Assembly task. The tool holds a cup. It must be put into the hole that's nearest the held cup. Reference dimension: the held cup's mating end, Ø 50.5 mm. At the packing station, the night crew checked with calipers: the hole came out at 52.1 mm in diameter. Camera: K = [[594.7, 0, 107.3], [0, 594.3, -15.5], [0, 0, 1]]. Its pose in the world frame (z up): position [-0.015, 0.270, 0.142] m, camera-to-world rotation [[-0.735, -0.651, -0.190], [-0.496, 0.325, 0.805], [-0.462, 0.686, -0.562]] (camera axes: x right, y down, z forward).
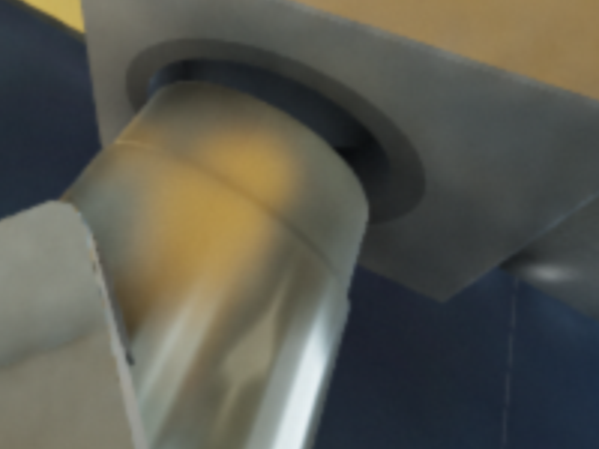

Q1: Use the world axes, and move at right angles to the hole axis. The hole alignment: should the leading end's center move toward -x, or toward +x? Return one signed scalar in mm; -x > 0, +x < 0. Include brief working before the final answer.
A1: Move to the right ≈ -0.1 mm, along [-0.81, -0.58, 0.00]
Move away from the viewer ≈ 0.1 mm, along [-0.58, 0.81, 0.00]
x: -0.1 × -0.81 + 0.1 × -0.58 = 0.0 mm
Answer: 0.0
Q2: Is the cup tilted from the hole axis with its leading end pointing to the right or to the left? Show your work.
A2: Leading end at (253, 153)
30 mm back along its center line: (182, 284)
If it were straight, that would be at (199, 293)
The difference has a component of 19.2 px to the left
At about 5.77 px/mm, that's 19.2 / 5.77 = 3.3 mm
Its tail end leans asin(3.3 / 30) = 6° that way, so its leading end points to the right
Answer: Right
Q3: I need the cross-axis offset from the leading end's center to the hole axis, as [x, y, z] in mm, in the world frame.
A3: [0.0, 0.1, 0.0]
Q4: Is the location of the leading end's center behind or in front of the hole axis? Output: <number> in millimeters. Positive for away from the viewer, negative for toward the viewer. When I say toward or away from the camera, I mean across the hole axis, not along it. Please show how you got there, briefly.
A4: Leading end at (253, 153), hole at (258, 139)
Gap along the axis ≈ 3.5 mm
Pushed straight in, it lands at (259, 139)
Its miss has a component of 0.2 px toward the viewer
Scale that way ≈ 2.23 px/mm
Offset = 0.2 / 2.23 = 0.1 mm
Answer: -0.1
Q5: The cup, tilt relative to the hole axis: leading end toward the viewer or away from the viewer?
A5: Toward
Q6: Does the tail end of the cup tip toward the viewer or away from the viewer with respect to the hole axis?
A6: Away
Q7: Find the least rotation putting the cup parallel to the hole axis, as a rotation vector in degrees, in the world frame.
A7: [6, -4, 0]
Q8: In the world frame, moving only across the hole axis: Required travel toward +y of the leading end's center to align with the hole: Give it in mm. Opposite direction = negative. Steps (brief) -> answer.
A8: Move to the right ≈ -0.1 mm, along [-0.81, -0.58, 0.00]
Move away from the viewer ≈ 0.1 mm, along [-0.58, 0.81, 0.00]
y: -0.1 × -0.58 + 0.1 × 0.81 = 0.1 mm
Answer: 0.1
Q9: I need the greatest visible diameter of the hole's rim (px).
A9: 261 px
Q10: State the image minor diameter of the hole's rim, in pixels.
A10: 119 px
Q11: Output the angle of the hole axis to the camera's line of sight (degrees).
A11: 62 degrees
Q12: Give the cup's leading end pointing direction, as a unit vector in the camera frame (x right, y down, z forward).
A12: [0.56, -0.67, 0.49]
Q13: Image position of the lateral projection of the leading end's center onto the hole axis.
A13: (253, 153)
